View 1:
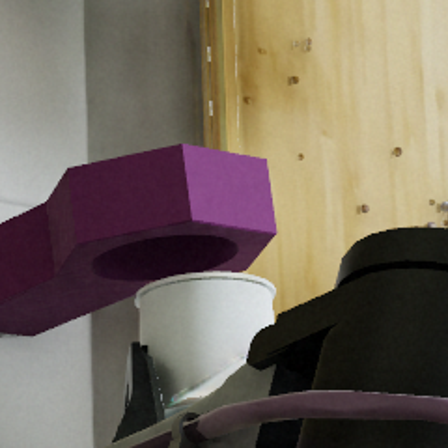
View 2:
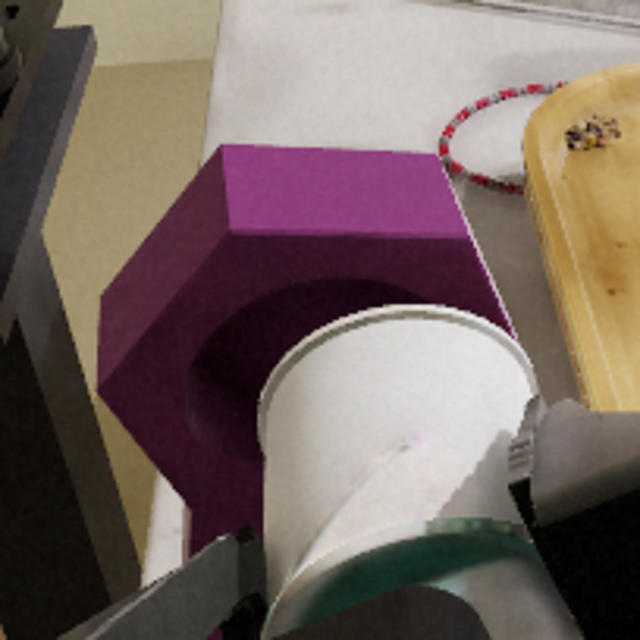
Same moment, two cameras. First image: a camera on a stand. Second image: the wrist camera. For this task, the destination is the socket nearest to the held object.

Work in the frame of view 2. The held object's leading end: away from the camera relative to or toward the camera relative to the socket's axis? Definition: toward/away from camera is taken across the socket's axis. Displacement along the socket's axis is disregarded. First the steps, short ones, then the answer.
View 2: leading end at (399, 410), socket at (328, 390)
View 1: leading end at (204, 293), socket at (164, 258)
Let g be the gap along the axis, d the offset away from view 2's camera, and s the offset to the right in view 2
s ≈ 11.6 mm
In view 2 it looks 5.9 mm out along the axis: 0.69 g + 0.72 d - 0.03 s = 5.9
In view 1 it looks 13.8 mm out along the axis: 0.96 g + 0.25 d + 0.13 s = 13.8
Solving: g = 14.1 mm, d = -4.8 mm
Answer: toward
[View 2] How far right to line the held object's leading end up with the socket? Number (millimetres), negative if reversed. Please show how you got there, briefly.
Leading end at (399, 410), socket at (328, 390)
Gap along the axis ≈ 14.0 mm
Pushed straight in, it lands at (385, 357)
Its miss has a component of 63.2 px right
Scale that way ≈ 5.45 px/mm
Offset = 63.2 / 5.45 = 11.6 mm
Answer: -11.6
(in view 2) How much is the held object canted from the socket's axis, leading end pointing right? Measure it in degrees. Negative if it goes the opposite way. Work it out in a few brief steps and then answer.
Leading end at (399, 410)
30 mm back along its center line: (420, 551)
If it were straight, that would be at (434, 546)
The difference has a component of 14.6 px left
At about 6.54 px/mm, that's 14.6 / 6.54 = 2.2 mm
Its rear end leans asin(2.2 / 30) = 4° that way, so its leading end points right
Answer: 4
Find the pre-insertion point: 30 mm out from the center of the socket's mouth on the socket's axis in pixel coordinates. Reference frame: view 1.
(175, 340)
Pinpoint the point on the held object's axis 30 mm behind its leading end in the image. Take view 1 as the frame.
(209, 376)
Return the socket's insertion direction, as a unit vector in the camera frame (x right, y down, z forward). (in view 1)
[-0.13, -0.94, 0.31]
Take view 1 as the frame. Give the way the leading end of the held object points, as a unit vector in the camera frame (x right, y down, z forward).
[-0.06, -0.94, 0.33]
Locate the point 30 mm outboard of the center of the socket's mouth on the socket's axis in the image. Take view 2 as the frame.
(352, 515)
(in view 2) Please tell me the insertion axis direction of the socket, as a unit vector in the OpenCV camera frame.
[-0.22, -0.56, 0.80]
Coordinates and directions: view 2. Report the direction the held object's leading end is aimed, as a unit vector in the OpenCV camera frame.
[-0.15, -0.58, 0.80]
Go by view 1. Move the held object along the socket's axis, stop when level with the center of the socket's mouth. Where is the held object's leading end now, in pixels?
(199, 254)
